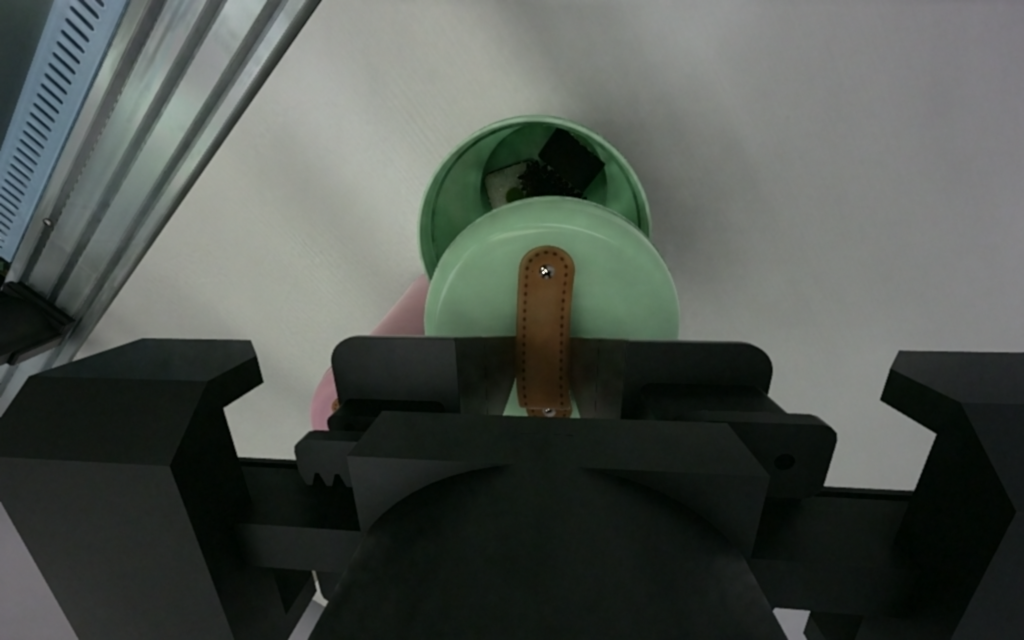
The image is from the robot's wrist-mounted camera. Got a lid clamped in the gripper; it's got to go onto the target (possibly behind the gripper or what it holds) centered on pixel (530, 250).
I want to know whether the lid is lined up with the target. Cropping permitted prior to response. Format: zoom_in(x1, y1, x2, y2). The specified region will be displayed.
zoom_in(170, 0, 800, 630)
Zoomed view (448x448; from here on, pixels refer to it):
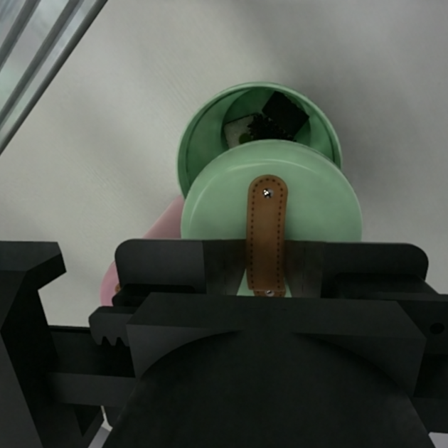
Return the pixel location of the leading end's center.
(268, 229)
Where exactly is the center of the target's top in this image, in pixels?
(256, 178)
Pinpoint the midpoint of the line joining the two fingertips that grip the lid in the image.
(268, 245)
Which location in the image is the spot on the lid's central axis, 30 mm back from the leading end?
(268, 252)
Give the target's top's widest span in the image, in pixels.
168 px
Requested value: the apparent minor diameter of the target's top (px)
164 px
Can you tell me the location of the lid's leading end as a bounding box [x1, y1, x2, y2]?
[185, 139, 357, 296]
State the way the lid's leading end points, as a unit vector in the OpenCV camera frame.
[0.09, -0.43, 0.90]
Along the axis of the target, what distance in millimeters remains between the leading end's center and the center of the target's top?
7 mm
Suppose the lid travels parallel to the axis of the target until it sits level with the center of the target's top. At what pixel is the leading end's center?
(268, 224)
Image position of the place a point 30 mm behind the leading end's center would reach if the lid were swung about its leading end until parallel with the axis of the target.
(267, 255)
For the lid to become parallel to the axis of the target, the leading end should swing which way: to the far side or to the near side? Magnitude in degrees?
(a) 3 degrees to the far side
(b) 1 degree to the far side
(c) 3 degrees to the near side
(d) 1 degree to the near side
c
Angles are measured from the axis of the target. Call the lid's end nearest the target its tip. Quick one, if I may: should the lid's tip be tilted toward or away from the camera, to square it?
Toward
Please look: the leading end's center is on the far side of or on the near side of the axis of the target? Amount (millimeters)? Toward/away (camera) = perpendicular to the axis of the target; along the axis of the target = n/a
Far side, 31 mm
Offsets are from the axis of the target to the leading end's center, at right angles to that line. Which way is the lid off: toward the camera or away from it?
Away from the camera, 31 mm.
